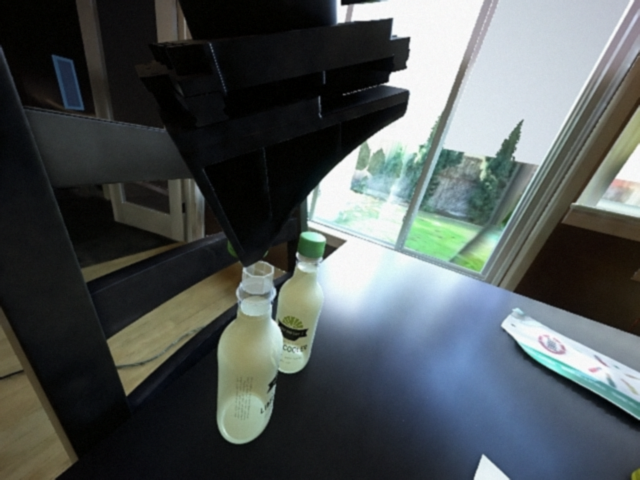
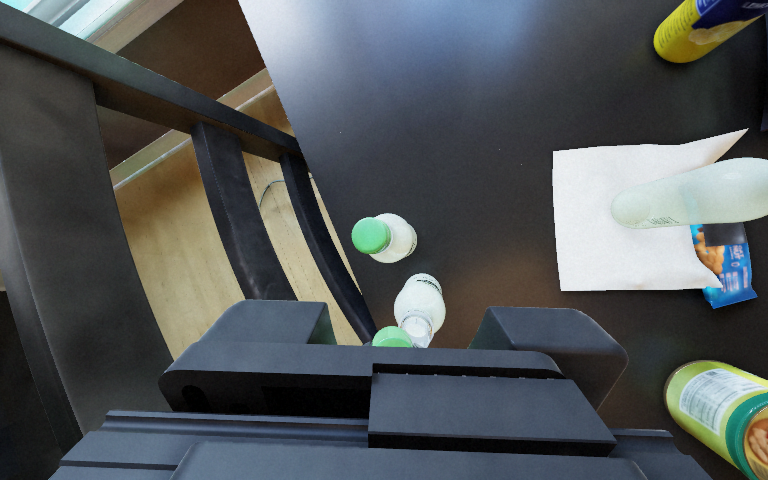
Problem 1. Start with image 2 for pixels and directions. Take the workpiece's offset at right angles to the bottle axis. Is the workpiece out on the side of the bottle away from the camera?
Yes
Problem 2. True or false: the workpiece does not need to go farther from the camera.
True
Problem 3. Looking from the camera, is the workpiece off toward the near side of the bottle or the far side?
Far side
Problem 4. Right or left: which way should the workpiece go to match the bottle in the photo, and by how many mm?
Right, 12.1 mm
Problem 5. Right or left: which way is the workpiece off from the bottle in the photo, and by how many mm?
Left, 12.1 mm
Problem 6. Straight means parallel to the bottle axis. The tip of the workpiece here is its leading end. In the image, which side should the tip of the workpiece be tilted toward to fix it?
Right
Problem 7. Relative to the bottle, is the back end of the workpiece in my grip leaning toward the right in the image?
Yes
